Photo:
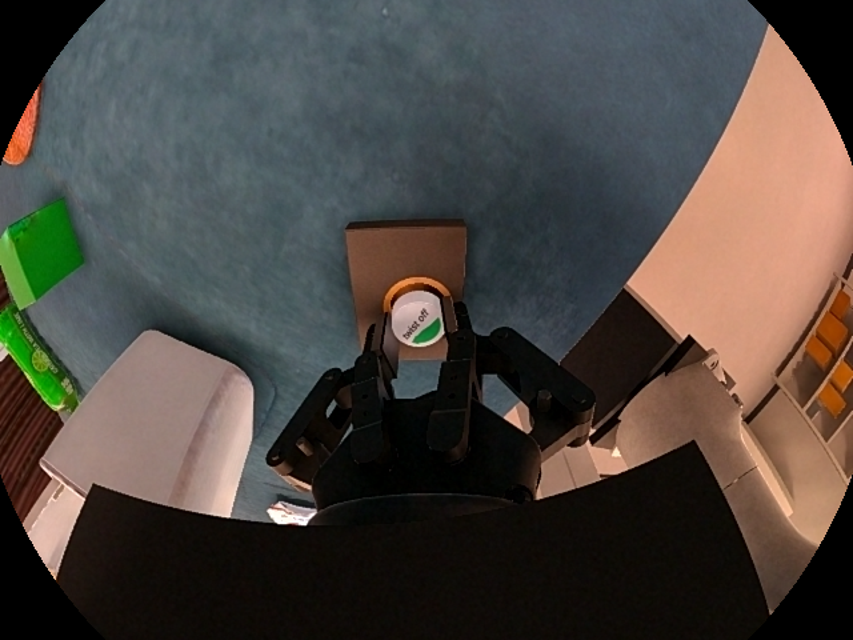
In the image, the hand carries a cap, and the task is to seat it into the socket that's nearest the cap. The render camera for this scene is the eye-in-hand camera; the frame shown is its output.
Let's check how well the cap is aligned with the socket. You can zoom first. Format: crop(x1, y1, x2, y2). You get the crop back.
crop(330, 230, 470, 370)
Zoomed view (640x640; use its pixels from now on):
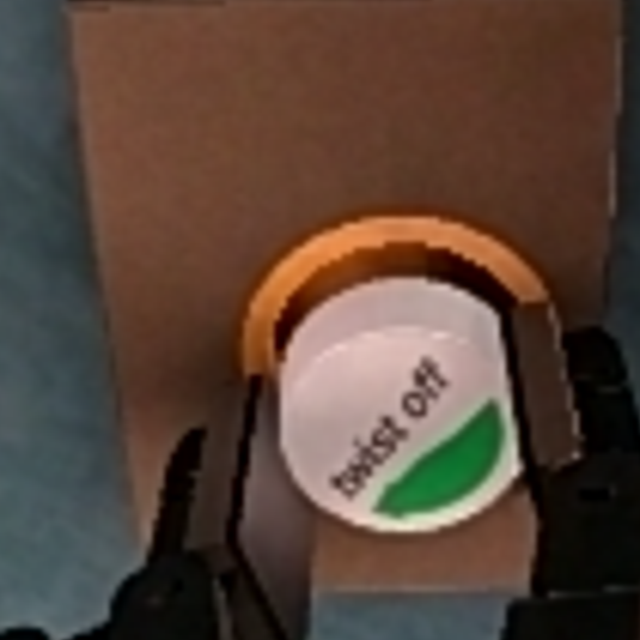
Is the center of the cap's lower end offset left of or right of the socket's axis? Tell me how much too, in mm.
0.1 mm right
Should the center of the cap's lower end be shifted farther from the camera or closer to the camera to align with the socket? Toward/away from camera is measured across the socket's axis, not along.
Closer
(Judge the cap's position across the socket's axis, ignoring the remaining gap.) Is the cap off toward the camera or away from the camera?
away from the camera
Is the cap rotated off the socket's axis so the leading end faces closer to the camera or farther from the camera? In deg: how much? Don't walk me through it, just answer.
0°
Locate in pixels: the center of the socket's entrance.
(401, 359)
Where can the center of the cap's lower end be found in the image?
(403, 384)
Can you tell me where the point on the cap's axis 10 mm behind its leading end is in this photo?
(404, 427)
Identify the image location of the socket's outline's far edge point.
(405, 464)
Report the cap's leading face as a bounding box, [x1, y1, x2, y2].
[281, 278, 525, 481]
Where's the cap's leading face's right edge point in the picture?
(525, 380)
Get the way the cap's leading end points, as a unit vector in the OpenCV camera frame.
[-0.03, -0.56, 0.83]
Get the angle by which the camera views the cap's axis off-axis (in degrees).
33
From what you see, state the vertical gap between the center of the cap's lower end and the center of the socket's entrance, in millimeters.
3.2
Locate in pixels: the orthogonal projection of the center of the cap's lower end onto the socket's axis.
(402, 371)
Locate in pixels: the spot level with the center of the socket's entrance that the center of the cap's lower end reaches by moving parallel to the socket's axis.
(402, 372)
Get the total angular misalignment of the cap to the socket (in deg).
1
